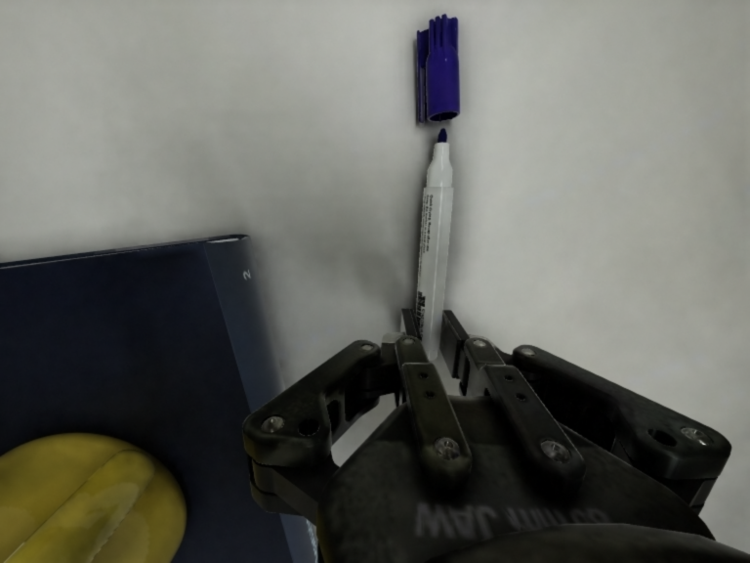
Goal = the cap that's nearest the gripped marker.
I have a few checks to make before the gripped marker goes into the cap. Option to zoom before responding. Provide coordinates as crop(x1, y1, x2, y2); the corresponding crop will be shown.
crop(400, 80, 500, 180)
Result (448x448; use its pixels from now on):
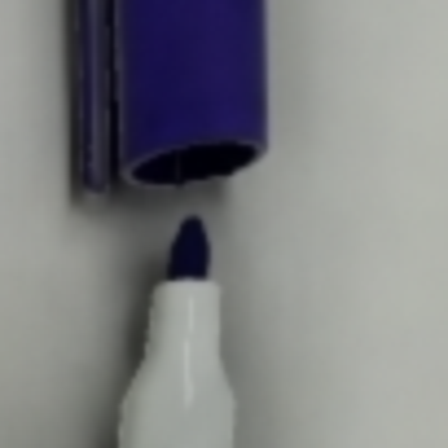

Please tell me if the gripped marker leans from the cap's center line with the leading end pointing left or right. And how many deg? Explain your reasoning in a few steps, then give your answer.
Leading end at (192, 215)
20 mm back along its center line: (177, 408)
If it were straight, that would be at (197, 408)
The difference has a component of 19.6 px left
At about 9.12 px/mm, that's 19.6 / 9.12 = 2.1 mm
Its tail end leans asin(2.1 / 20) = 6° that way, so its leading end points right
Answer: 6° right

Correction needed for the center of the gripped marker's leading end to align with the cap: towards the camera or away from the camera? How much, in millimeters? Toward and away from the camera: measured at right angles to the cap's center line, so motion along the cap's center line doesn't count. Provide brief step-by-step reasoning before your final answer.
Leading end at (192, 215), cap at (193, 164)
Gap along the axis ≈ 5.0 mm
Pushed straight in, it lands at (191, 165)
Its miss has a component of 0.6 px away from the camera
Scale that way ≈ 2.77 px/mm
Offset = 0.6 / 2.77 = 0.2 mm
Answer: 0.2 mm towards

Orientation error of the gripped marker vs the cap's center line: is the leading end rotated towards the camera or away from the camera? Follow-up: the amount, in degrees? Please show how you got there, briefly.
If it were straight, the gripped marker would be seen about 77° from end-on
It's seen about 72° from end-on
Its tail end leans 77 - 72 = 5° towards the camera, so its leading end points away from the camera
Answer: 5° away

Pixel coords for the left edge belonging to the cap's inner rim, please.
(131, 174)

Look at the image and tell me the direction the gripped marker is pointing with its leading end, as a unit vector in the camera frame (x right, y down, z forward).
[0.03, -0.98, -0.20]

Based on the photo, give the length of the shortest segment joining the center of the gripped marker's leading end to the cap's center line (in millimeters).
0.4
